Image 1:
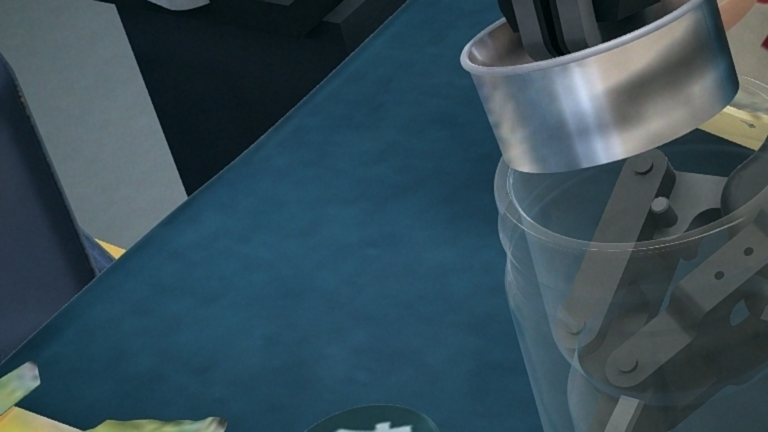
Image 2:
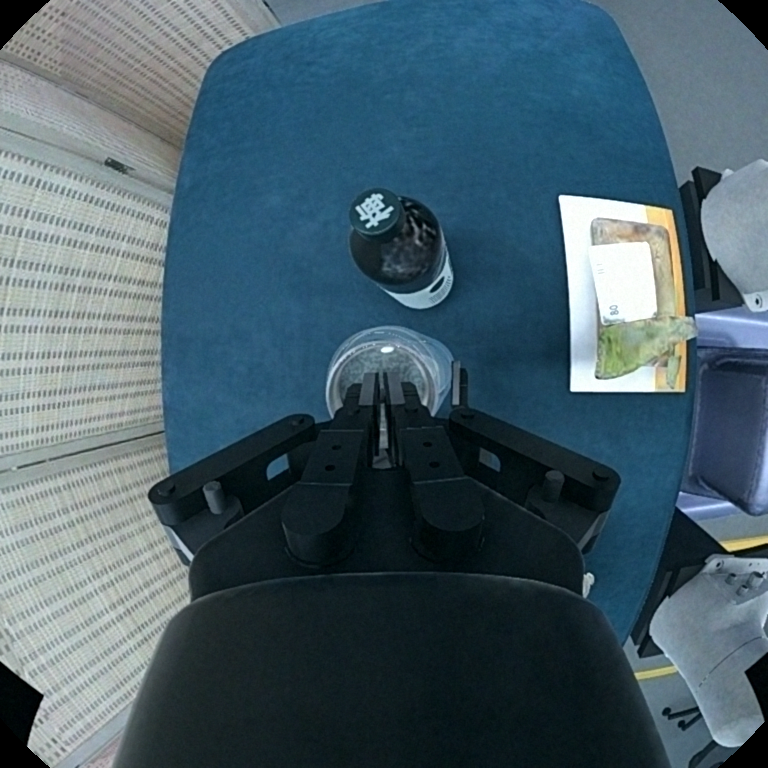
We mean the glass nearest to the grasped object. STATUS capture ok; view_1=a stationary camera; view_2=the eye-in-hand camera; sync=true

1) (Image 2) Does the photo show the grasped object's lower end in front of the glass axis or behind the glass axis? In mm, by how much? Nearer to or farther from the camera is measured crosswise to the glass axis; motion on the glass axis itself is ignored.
3.8 mm in front

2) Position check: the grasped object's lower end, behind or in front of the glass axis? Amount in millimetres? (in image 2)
3.8 mm in front

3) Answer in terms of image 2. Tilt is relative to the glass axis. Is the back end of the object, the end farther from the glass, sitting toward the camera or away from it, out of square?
Toward the camera

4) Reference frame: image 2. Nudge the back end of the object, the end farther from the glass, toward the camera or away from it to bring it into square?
Away from it
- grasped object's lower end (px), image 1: [620, 119]
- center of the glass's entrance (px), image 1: [646, 155]
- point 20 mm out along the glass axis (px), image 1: [628, 70]
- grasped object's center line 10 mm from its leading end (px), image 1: [604, 72]
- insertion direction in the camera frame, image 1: [0.25, 0.79, 0.57]
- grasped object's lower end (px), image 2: [381, 385]
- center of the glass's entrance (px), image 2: [378, 385]
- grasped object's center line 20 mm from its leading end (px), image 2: [382, 395]
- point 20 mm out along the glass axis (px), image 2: [368, 388]
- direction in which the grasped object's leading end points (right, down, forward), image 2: [-0.01, -0.24, 0.97]
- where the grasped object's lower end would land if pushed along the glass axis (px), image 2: [385, 383]
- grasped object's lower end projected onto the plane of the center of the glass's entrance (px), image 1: [628, 154]
